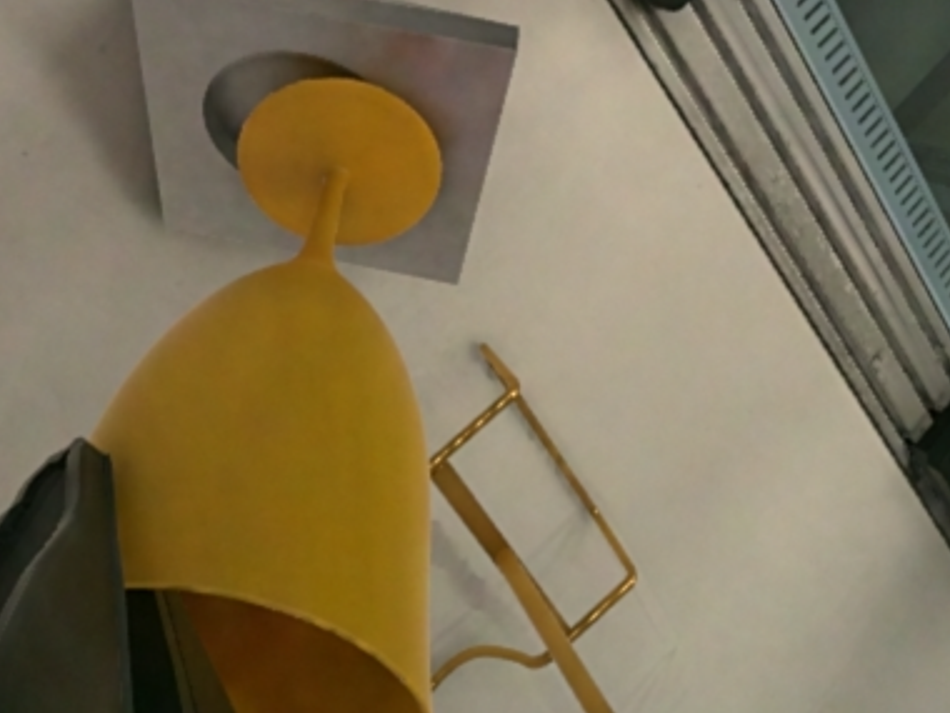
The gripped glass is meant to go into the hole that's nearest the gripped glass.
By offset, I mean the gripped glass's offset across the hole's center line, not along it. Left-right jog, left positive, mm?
17.1 mm

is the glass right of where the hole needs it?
yes

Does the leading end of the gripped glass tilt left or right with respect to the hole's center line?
Left

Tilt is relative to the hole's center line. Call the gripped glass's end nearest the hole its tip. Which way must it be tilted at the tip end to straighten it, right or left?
right

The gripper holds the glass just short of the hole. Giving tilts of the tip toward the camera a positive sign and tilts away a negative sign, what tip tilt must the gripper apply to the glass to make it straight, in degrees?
+11°

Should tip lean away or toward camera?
toward
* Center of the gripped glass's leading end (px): [339, 165]
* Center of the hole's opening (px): [302, 132]
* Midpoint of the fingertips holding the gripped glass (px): [38, 530]
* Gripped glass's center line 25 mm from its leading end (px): [328, 208]
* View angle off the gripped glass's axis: 38°
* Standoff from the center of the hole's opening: 9.9 mm
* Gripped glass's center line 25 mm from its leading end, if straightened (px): [322, 217]
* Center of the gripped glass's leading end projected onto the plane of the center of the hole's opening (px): [345, 146]
